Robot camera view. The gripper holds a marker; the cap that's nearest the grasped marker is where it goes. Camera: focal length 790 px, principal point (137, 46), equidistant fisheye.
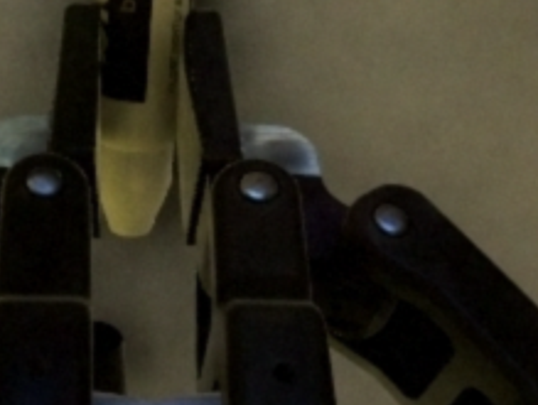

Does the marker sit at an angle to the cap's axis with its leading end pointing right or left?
left

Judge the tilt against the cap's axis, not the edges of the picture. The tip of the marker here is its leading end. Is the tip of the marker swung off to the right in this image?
No.

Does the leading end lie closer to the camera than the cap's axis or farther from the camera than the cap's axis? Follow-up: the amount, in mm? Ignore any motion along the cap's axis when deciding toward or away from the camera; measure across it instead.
farther, 2 mm
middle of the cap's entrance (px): (87, 339)
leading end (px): (129, 227)
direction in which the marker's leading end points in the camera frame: [-0.06, 0.97, 0.24]

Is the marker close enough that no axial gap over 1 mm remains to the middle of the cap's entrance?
no
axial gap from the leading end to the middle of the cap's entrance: 25 mm
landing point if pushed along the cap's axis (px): (127, 335)
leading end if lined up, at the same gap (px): (87, 231)
